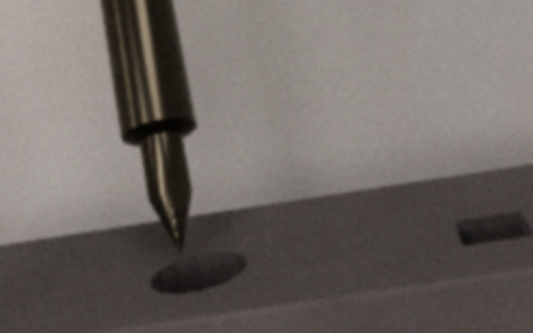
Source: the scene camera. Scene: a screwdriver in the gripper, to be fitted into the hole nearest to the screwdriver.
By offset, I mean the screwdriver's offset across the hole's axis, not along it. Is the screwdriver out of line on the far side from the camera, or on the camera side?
On the far side from the camera, 5.2 mm.

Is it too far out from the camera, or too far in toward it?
Too far out from the camera, 5.2 mm.

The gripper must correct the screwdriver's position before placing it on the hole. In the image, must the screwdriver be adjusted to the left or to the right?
To the right

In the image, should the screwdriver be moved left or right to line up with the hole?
Right

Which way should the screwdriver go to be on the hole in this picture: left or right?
right

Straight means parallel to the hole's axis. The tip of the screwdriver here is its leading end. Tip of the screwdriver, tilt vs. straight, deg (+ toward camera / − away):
30°

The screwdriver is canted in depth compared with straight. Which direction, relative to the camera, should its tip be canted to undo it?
Away from the camera
